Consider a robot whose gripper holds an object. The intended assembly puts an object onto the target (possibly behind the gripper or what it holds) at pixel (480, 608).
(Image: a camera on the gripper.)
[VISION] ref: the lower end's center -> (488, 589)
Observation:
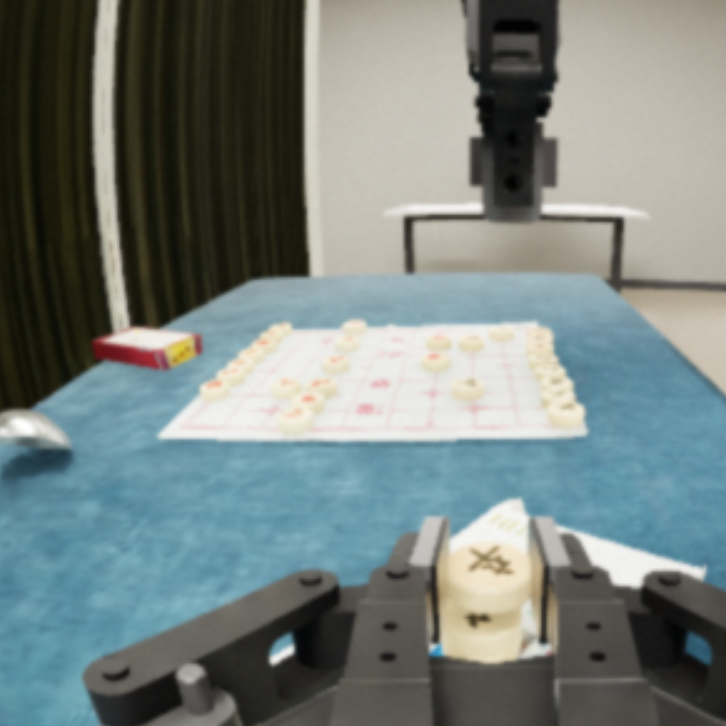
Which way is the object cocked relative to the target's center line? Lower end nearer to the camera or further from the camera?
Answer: nearer
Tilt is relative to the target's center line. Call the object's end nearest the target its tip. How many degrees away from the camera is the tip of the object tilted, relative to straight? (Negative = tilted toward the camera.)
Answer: -5.6°
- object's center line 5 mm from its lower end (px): (488, 576)
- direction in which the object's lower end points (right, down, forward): [-0.01, 0.97, 0.25]
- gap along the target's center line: 9.5 mm
